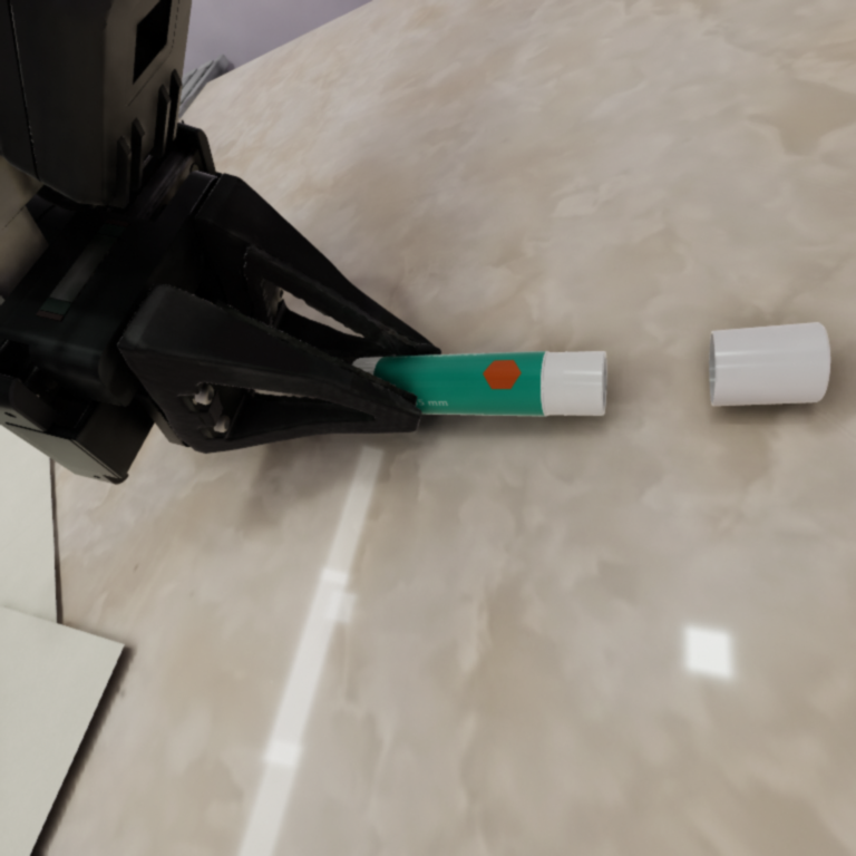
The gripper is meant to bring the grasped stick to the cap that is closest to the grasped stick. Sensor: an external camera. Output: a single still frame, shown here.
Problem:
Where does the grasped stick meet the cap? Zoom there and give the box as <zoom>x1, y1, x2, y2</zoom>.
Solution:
<zoom>380, 130, 830, 580</zoom>
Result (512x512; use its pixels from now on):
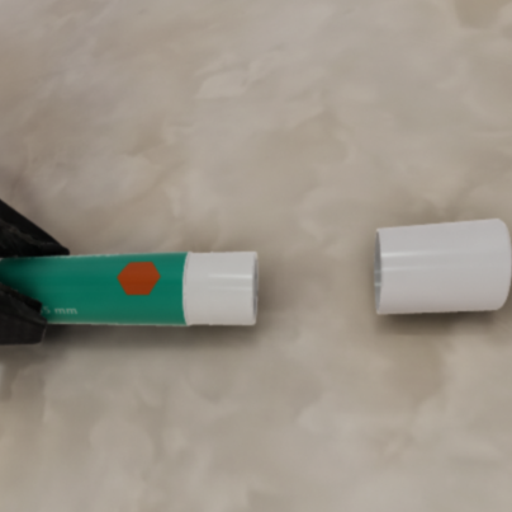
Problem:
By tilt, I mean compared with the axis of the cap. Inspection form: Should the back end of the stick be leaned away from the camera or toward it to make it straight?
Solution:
The back end should be leaned 3° away from the camera.
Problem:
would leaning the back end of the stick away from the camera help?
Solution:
yes
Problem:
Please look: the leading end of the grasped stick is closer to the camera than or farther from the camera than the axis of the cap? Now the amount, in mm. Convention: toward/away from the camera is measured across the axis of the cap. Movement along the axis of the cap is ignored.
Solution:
Hard to tell from this view: somewhere between 13.0 mm closer and 2.0 mm farther. A closer look or another angle would help.
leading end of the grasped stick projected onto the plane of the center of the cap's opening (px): (378, 282)
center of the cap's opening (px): (377, 271)
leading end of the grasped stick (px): (255, 288)
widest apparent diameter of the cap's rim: 81 px
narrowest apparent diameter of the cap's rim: 7 px
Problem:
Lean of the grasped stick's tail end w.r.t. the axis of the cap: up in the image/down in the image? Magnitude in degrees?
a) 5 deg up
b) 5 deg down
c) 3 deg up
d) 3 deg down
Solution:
c
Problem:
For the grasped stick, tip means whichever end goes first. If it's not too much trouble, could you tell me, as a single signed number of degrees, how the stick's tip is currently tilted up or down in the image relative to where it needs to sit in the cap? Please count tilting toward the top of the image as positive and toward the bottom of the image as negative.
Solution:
-3°
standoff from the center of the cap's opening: 25.8 mm
